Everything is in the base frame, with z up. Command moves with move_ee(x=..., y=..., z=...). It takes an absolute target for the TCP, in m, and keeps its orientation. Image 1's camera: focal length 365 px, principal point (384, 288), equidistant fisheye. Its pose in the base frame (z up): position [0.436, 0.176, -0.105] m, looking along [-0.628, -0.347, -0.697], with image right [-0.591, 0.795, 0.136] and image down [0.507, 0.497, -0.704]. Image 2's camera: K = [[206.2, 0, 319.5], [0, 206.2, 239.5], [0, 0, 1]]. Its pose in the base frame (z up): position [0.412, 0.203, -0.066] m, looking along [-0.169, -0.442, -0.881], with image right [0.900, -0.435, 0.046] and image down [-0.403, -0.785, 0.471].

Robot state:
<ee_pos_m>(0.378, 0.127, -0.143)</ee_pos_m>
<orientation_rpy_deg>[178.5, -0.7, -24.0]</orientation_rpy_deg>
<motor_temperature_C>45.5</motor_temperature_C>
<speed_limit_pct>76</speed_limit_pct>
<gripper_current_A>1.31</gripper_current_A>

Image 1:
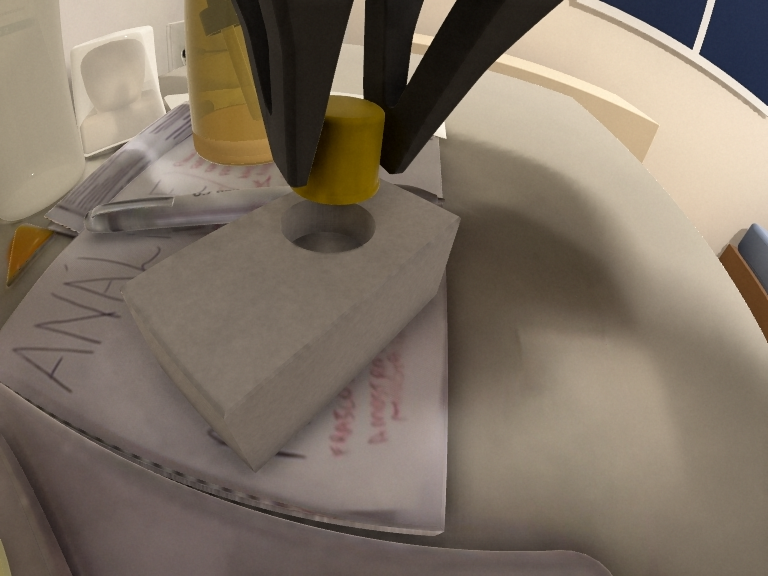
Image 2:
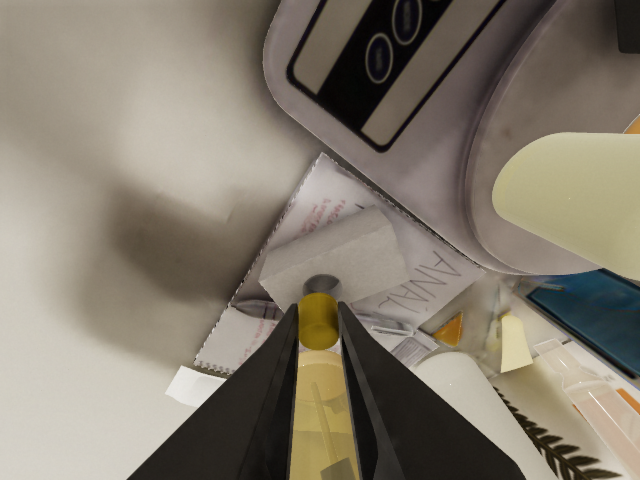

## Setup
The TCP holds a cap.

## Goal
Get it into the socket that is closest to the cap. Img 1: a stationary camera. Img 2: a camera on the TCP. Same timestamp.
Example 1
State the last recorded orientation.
[178.5, -0.7, -24.0]
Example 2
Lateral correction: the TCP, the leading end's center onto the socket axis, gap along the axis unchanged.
move_ee(x=0.383, y=0.130, z=-0.143)
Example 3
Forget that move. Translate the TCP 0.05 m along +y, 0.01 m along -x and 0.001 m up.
move_ee(x=0.368, y=0.177, z=-0.142)
